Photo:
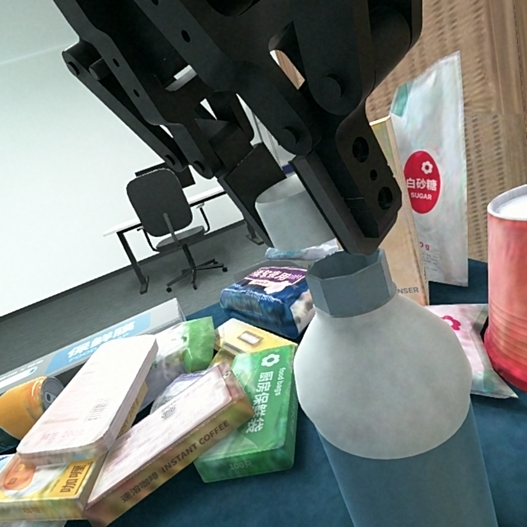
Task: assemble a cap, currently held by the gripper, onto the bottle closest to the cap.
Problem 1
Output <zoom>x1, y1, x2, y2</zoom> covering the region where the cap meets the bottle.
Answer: <zoom>250, 150, 410, 310</zoom>
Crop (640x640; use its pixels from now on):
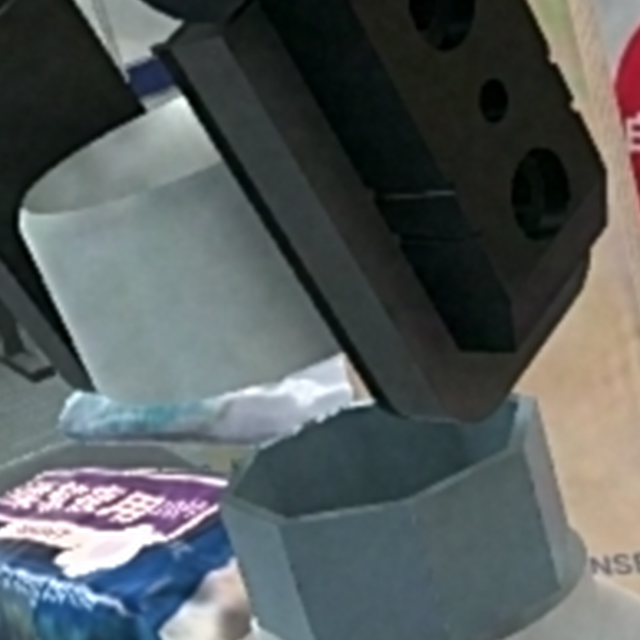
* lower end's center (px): [277, 302]
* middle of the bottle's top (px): [373, 448]
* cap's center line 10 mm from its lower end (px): [237, 201]
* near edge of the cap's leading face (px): [296, 372]
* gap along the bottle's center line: 16 mm
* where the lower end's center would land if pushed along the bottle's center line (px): [328, 466]

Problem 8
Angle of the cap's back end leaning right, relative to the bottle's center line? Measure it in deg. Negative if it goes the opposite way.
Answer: -4

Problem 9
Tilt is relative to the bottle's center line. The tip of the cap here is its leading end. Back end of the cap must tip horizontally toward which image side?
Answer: Right

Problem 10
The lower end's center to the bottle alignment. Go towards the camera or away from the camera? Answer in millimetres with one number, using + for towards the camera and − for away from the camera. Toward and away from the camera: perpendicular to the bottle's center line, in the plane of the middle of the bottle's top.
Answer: -1

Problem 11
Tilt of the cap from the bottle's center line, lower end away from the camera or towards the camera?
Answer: away

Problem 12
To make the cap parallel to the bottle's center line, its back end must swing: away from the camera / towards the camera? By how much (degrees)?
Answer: away, 5 degrees
